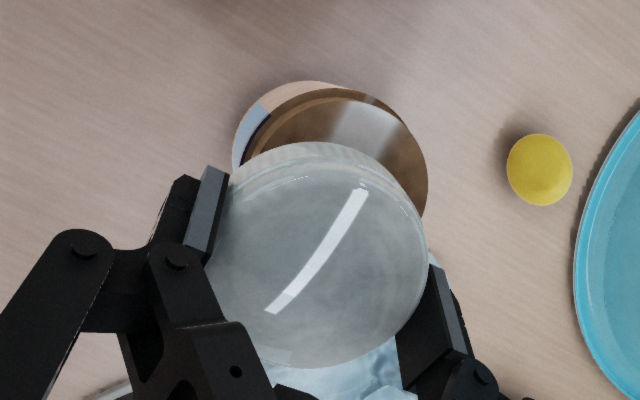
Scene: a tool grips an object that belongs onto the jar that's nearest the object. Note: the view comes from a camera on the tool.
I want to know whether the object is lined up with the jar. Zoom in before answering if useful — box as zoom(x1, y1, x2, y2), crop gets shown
zoom(80, 10, 470, 400)
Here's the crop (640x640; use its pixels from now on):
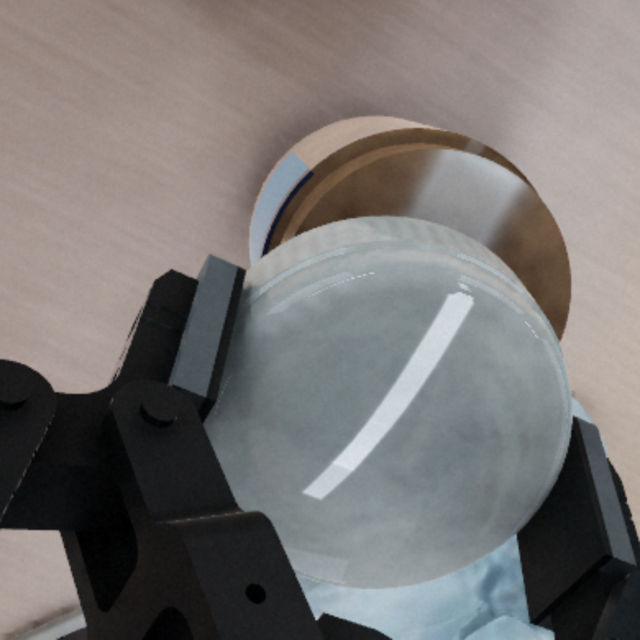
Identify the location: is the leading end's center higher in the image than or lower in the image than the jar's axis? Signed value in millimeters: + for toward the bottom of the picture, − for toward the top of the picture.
14.7
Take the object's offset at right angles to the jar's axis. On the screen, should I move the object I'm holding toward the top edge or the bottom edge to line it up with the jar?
top
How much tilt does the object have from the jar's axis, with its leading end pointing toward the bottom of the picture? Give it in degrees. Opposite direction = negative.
-8
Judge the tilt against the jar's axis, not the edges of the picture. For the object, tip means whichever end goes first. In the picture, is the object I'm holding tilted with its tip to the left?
No
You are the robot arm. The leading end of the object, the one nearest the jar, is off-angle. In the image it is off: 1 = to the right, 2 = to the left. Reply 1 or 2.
1
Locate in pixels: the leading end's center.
[376, 382]
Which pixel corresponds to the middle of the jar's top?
[429, 301]
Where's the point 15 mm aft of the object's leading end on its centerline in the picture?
[386, 420]
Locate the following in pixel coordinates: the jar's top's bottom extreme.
[428, 441]
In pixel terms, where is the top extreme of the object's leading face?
[378, 214]
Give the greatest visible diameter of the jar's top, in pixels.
303 px
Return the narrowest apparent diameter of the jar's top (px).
283 px
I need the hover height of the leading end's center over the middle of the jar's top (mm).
5.7 mm
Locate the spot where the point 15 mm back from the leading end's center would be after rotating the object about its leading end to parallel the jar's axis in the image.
[391, 409]
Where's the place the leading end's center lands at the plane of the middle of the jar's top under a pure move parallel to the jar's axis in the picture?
[371, 372]
